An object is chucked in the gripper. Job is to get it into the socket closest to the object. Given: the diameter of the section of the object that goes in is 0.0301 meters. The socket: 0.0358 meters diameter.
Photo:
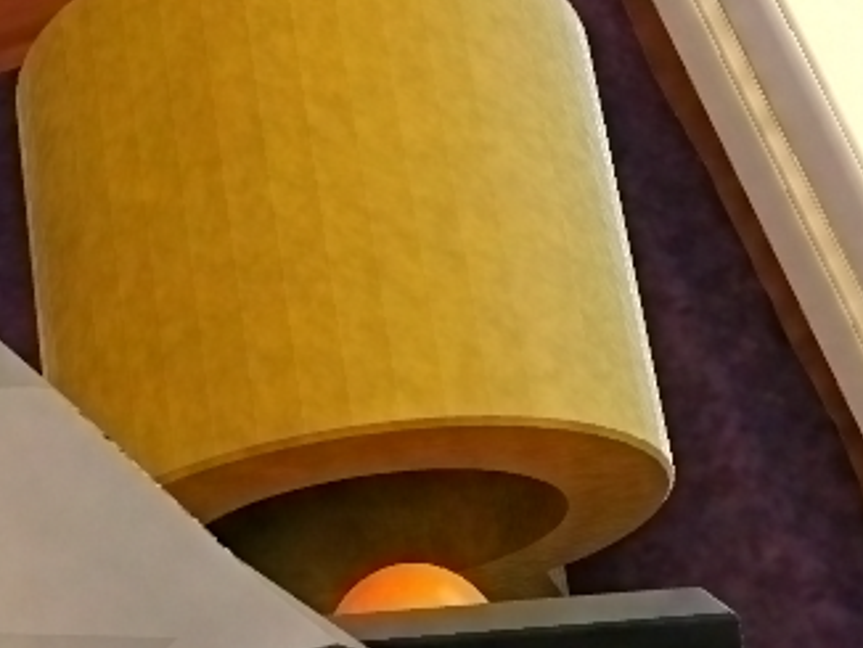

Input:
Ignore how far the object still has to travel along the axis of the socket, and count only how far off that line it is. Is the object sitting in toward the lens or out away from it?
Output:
in
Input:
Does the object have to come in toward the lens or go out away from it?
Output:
out
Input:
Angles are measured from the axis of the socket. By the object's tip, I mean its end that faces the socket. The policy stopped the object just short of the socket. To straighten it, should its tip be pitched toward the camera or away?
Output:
Its tip should be pitched away from the camera.
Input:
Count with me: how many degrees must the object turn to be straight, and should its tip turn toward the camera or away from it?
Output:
9 degrees, away from the camera.
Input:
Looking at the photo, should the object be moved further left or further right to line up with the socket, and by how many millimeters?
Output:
Further left, 1.9 mm
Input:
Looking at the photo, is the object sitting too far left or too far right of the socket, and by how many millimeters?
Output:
Too far right, 1.9 mm
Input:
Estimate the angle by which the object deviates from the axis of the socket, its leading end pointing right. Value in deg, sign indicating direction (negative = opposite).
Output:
1
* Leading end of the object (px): x=403, y=564
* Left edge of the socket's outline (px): x=181, y=566
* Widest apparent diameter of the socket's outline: 394 px
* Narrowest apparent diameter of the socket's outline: 113 px
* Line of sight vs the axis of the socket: 73 deg
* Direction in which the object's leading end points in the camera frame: [-0.14, -0.99, 0.10]
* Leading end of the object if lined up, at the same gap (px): x=387, y=607
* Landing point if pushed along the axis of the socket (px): x=391, y=487
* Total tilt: 9 deg
